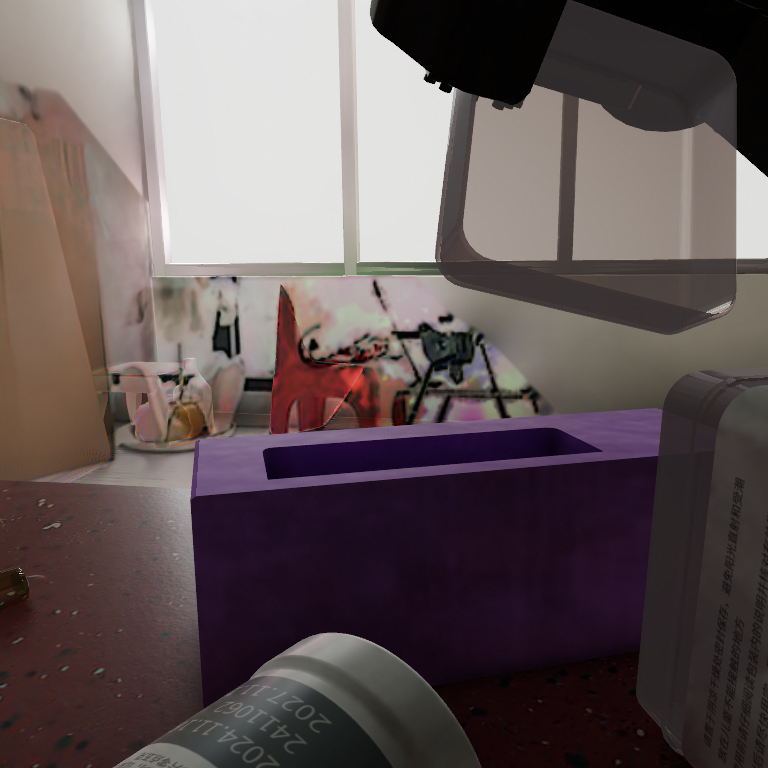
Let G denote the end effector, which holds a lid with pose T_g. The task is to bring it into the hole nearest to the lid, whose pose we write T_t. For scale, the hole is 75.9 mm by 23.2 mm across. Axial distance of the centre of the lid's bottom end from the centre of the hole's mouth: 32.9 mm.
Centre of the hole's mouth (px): (429, 449)
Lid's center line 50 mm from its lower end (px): (593, 116)
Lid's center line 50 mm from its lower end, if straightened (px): (593, 72)
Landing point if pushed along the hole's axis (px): (575, 441)
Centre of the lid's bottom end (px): (582, 303)
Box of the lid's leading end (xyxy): [441, 258, 724, 341]
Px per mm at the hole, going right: 4.3
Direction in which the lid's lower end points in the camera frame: [-0.13, 0.96, -0.25]
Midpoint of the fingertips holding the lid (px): (737, 119)

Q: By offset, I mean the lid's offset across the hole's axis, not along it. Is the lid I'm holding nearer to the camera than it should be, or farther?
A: It's farther than it should be.

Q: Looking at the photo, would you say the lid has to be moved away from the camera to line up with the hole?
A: No

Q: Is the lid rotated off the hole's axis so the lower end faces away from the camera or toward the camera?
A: Toward
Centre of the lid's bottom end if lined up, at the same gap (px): (430, 307)
